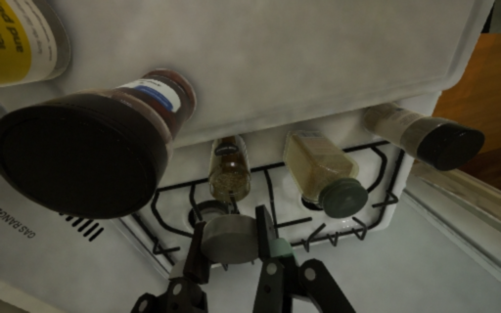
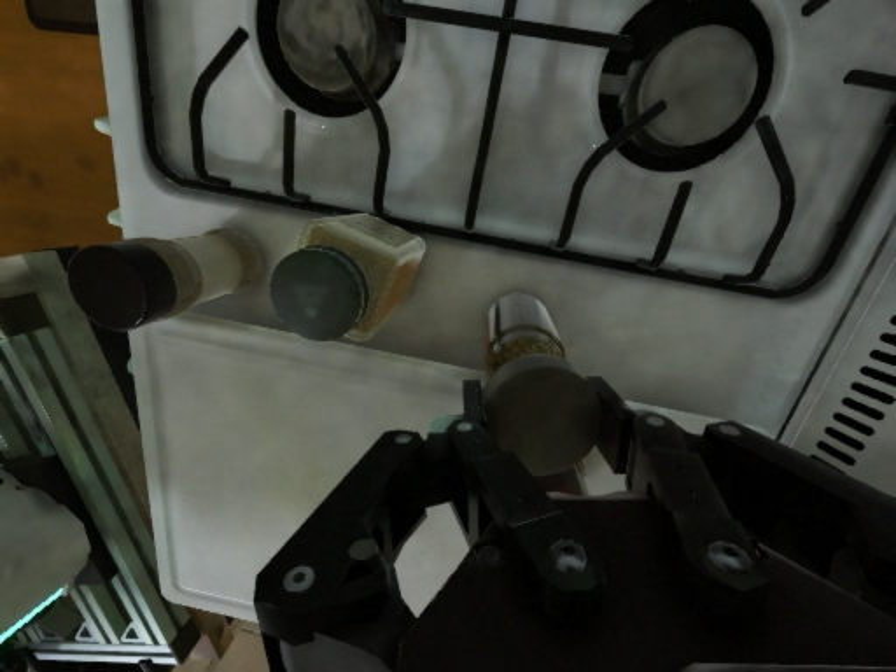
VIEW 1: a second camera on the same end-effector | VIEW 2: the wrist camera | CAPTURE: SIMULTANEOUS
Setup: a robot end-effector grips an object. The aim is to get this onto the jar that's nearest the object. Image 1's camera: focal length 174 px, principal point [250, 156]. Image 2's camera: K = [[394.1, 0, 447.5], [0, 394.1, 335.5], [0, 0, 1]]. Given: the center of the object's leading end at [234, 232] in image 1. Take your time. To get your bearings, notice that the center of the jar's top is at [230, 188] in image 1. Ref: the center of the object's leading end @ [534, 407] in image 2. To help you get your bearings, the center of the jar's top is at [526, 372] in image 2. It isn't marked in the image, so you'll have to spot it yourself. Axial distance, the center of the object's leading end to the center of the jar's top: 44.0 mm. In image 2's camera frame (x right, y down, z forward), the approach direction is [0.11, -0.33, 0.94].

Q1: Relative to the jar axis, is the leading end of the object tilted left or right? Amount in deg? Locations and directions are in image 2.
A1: Left, 7°
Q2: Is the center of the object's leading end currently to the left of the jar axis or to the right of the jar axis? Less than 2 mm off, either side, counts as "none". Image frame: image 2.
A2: none
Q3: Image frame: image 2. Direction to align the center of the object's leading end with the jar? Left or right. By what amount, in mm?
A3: Left, 1.0 mm
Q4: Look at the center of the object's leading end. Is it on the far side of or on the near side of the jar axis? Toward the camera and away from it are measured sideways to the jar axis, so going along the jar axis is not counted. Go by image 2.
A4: Near side
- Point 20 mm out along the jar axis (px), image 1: [230, 204]
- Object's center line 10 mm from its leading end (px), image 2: [540, 419]
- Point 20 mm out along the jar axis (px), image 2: [529, 390]
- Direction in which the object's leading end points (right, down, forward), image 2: [0.01, -0.28, 0.96]
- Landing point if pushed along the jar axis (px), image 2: [526, 363]
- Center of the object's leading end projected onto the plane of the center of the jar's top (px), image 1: [232, 191]
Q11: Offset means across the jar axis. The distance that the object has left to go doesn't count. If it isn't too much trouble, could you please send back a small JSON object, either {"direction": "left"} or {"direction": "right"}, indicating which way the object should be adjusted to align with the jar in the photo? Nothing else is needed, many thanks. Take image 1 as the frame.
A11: {"direction": "left"}
